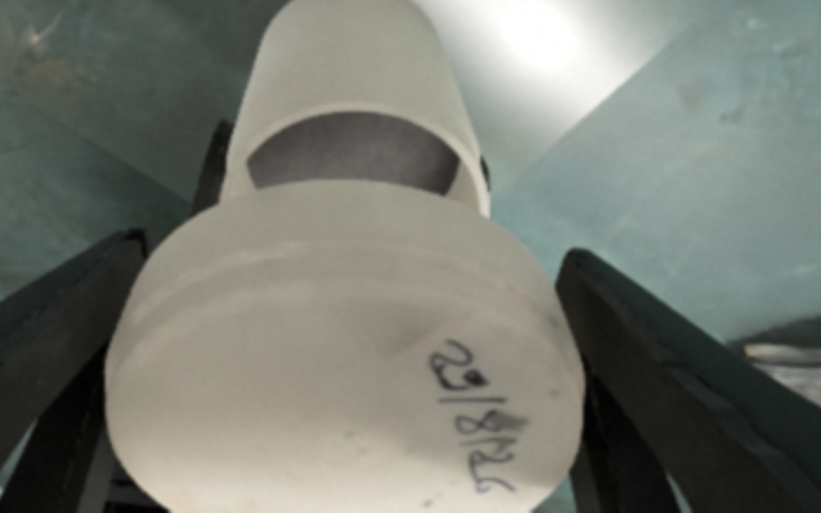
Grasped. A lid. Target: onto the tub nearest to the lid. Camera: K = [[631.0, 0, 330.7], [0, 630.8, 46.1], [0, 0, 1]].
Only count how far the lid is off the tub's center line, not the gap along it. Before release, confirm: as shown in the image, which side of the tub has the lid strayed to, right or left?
Left
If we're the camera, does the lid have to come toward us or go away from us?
away from us
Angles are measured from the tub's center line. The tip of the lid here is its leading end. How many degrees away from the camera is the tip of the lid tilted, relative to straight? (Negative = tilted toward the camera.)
-5°
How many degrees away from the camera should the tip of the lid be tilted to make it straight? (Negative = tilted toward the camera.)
5°
